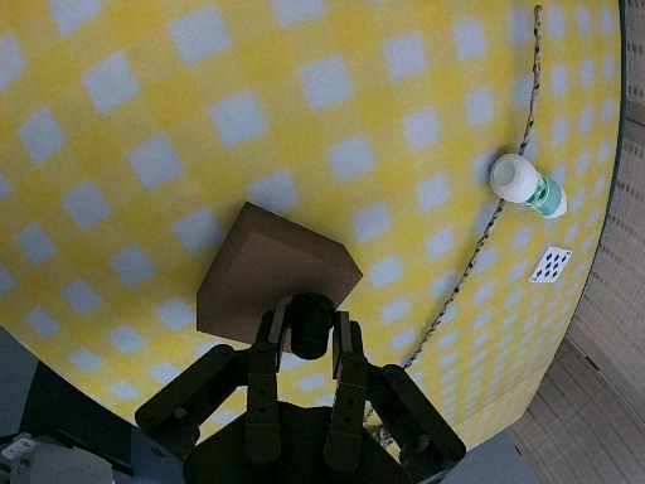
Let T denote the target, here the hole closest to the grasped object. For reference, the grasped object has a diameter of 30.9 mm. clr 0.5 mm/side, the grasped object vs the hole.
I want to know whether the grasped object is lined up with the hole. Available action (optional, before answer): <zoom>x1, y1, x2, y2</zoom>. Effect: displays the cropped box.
<zoom>240, 250, 380, 390</zoom>
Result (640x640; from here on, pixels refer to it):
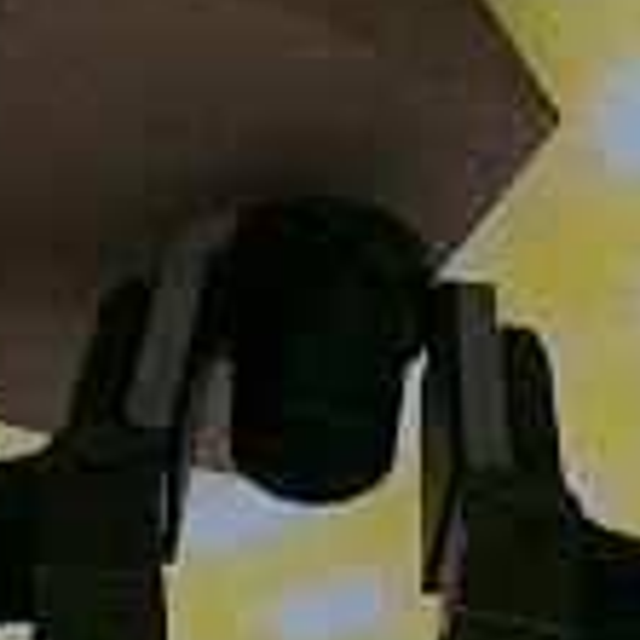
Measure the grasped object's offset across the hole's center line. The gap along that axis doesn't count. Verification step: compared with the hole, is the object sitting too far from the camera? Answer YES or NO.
NO
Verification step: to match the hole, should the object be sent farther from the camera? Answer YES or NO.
YES
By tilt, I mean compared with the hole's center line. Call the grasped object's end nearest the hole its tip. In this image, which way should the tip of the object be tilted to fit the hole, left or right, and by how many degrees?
Left, 18 degrees
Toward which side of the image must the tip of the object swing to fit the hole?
Left
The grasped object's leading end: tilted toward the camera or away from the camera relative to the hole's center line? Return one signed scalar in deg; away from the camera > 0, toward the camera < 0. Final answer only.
+7
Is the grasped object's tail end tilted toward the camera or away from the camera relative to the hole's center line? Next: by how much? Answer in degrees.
toward, 7°
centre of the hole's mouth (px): [254, 285]
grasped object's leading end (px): [327, 278]
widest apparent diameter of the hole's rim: 221 px
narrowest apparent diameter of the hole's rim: 152 px
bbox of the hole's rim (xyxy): [145, 202, 360, 361]
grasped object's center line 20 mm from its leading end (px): [317, 383]
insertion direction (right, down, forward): [-0.29, -0.52, 0.80]
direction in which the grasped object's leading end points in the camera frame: [0.04, -0.51, 0.86]
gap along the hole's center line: 10 mm
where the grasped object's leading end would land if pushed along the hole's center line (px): [309, 232]
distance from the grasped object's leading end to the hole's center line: 12 mm
